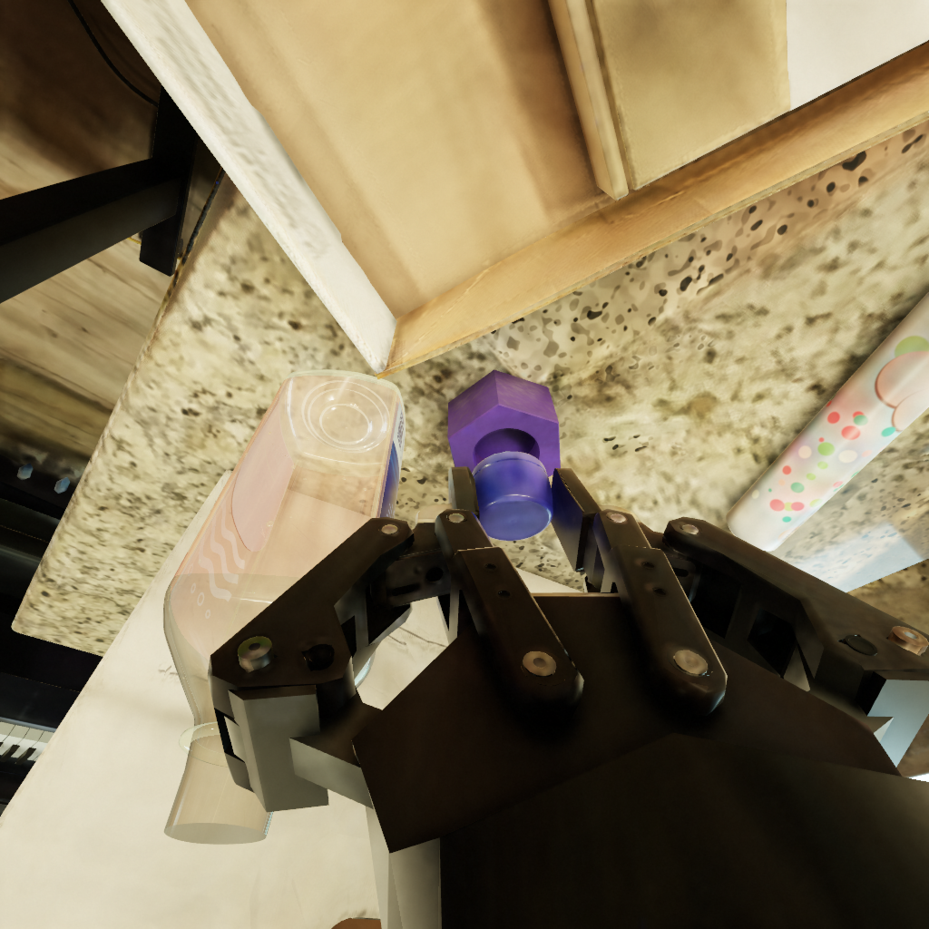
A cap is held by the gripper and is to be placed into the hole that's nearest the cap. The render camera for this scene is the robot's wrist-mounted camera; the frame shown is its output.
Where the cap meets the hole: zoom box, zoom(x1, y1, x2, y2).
zoom(340, 330, 630, 620)
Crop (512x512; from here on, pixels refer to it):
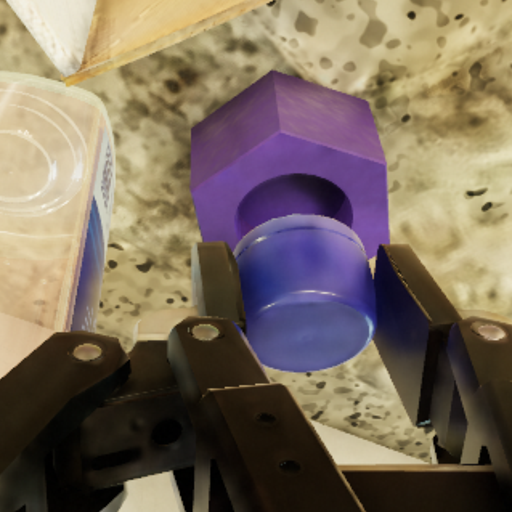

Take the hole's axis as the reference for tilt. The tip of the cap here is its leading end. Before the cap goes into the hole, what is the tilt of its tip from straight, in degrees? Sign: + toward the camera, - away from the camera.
+7°

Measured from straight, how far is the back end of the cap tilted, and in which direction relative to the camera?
7°, away from the camera

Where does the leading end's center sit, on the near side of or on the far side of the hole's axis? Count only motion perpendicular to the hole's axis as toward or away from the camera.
Near side

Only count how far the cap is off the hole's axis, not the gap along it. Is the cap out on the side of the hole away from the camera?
No
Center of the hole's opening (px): (293, 221)
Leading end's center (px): (296, 258)
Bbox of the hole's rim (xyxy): [234, 173, 353, 265]
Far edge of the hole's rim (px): (299, 264)
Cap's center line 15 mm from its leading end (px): (304, 312)
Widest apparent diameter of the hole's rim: 119 px
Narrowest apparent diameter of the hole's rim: 91 px
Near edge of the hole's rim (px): (287, 174)
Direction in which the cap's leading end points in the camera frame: [-0.04, -0.74, 0.68]
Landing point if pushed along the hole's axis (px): (284, 164)
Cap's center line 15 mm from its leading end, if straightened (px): (303, 306)
